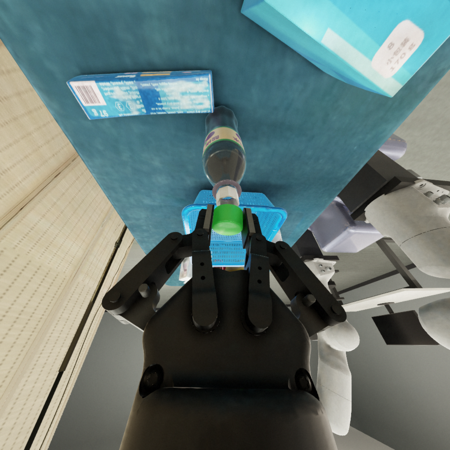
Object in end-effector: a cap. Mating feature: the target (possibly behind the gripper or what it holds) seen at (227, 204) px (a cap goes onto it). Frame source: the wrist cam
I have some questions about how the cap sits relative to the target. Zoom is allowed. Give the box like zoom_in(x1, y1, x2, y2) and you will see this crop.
zoom_in(170, 150, 270, 250)
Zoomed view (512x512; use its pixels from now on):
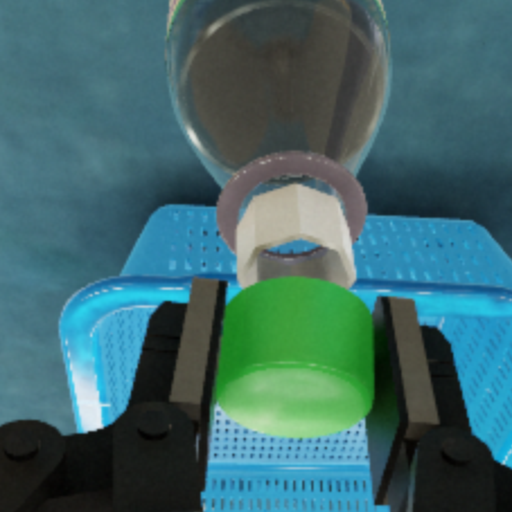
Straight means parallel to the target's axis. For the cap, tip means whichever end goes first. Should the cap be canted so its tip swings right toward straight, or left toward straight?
Left
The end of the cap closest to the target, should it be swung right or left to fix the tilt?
It should be swung left.
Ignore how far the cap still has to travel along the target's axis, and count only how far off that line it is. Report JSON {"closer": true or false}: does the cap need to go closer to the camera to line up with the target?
{"closer": true}
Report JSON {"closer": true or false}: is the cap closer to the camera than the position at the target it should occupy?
{"closer": false}
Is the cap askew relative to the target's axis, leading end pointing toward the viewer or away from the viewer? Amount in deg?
6° toward
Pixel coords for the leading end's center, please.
(297, 324)
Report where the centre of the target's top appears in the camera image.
(296, 279)
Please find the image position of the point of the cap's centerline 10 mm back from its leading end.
(295, 365)
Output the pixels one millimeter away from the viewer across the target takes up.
3.4
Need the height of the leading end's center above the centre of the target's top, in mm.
11
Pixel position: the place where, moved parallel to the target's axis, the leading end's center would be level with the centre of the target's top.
(294, 285)
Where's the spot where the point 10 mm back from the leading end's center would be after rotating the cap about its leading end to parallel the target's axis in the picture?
(300, 362)
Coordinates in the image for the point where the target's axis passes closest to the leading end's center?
(300, 318)
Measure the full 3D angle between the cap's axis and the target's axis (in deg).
9
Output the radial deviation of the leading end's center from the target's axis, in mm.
2
